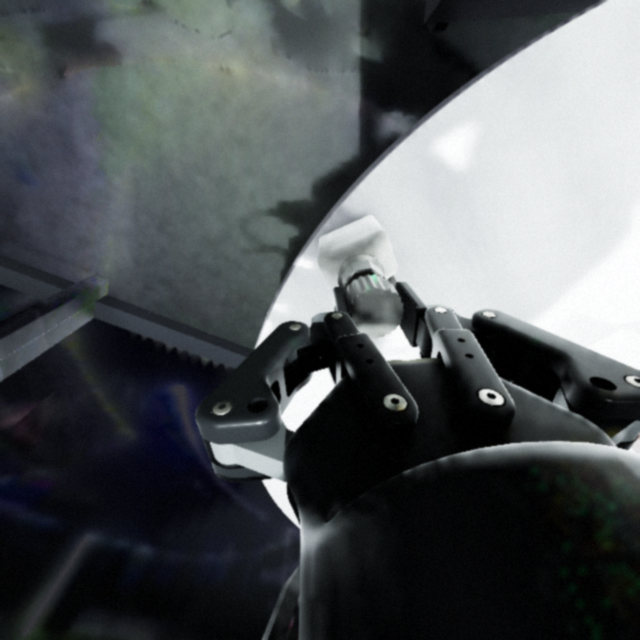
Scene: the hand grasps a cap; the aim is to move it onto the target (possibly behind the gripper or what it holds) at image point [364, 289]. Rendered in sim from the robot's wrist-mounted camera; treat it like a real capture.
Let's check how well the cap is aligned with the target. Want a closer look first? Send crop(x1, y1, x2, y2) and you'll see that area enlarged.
crop(320, 240, 430, 350)
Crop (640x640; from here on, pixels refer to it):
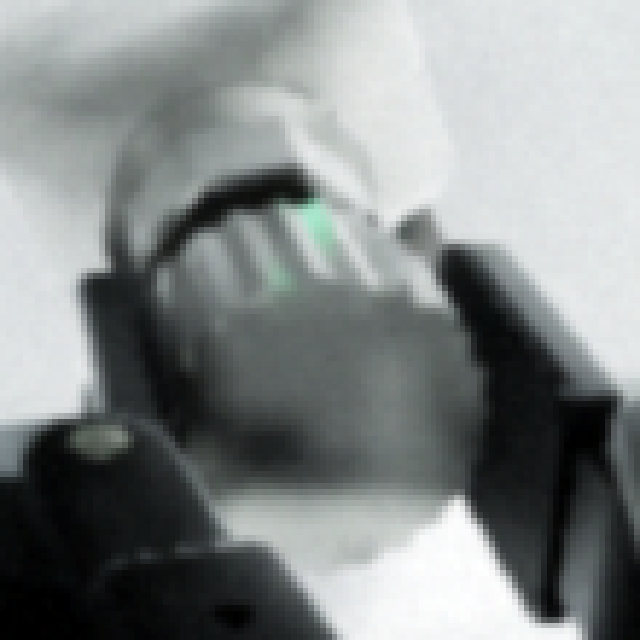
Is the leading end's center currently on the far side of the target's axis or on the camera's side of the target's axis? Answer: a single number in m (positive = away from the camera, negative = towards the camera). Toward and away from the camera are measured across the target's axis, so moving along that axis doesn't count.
+0.0043
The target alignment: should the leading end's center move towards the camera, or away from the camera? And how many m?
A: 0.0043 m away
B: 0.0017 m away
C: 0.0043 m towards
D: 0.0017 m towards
C
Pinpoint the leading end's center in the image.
(283, 351)
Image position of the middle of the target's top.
(259, 287)
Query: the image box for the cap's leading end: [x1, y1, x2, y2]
[124, 199, 442, 490]
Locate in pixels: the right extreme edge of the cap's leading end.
(439, 300)
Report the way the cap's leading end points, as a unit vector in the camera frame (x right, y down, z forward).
[-0.04, -0.48, 0.88]
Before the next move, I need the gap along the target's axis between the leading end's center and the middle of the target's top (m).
0.0075
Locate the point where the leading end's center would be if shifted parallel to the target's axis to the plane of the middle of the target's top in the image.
(274, 321)
